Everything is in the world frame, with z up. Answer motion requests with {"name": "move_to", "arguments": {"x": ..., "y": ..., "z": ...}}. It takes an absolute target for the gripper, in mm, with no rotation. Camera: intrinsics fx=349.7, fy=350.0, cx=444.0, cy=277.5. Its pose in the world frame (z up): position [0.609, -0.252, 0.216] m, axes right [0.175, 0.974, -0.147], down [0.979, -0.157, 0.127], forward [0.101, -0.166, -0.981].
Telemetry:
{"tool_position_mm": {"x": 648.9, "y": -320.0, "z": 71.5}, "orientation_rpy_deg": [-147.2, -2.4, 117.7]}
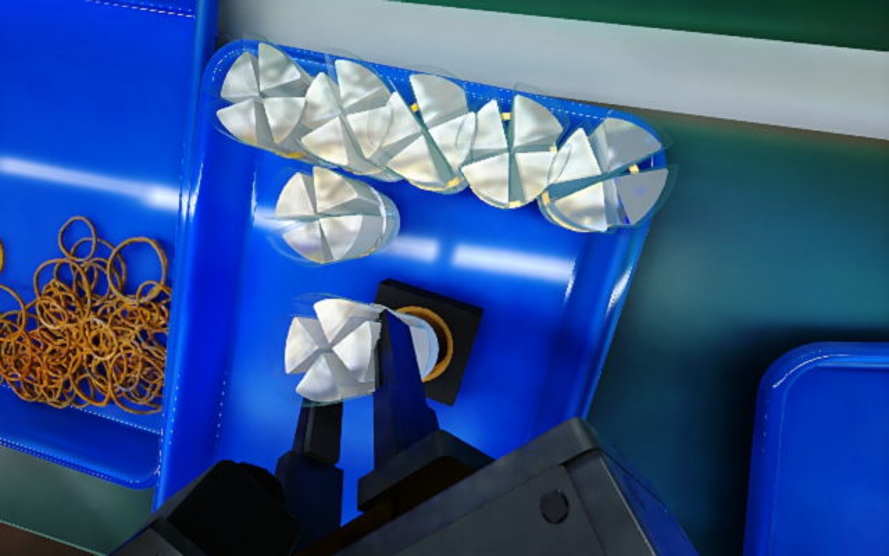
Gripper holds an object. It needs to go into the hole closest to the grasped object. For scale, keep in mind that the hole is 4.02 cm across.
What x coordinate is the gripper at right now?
648.9 mm
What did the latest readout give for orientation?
[-147.2, -2.4, 117.7]
